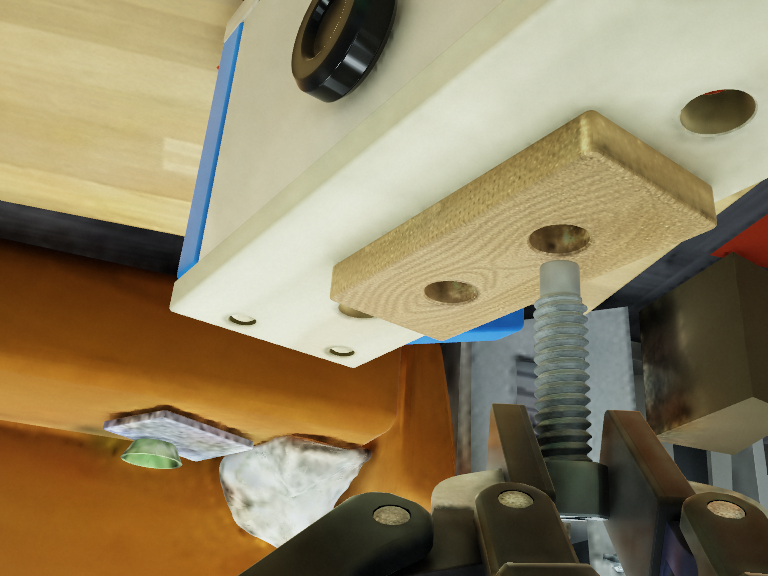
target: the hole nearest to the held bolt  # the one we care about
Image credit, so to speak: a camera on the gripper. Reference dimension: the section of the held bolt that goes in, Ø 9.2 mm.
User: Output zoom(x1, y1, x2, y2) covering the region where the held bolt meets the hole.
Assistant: zoom(400, 200, 690, 490)
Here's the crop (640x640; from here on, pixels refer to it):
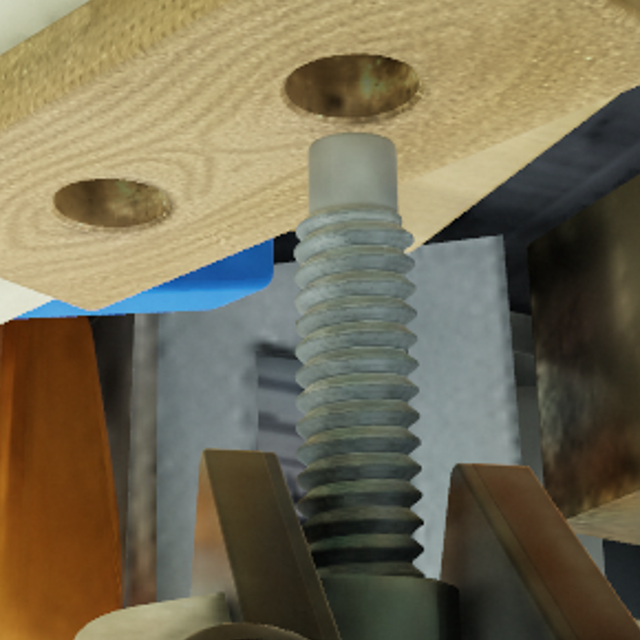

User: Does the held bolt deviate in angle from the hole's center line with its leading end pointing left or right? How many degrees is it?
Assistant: right, 1°

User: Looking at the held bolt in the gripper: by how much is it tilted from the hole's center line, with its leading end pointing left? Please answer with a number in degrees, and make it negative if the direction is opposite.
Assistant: -1

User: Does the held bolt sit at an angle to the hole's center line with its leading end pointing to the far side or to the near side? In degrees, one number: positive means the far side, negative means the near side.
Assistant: -8

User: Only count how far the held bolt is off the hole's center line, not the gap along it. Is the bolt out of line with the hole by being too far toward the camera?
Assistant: Yes

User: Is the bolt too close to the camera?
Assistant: Yes.
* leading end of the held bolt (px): [351, 144]
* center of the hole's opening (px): [352, 90]
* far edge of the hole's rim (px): [353, 122]
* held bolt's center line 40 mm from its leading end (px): [360, 561]
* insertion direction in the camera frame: [0.07, -0.89, 0.45]
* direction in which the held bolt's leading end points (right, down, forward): [0.05, -0.95, 0.31]
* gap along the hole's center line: 7.1 mm
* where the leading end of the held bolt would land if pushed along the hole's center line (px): [349, 81]
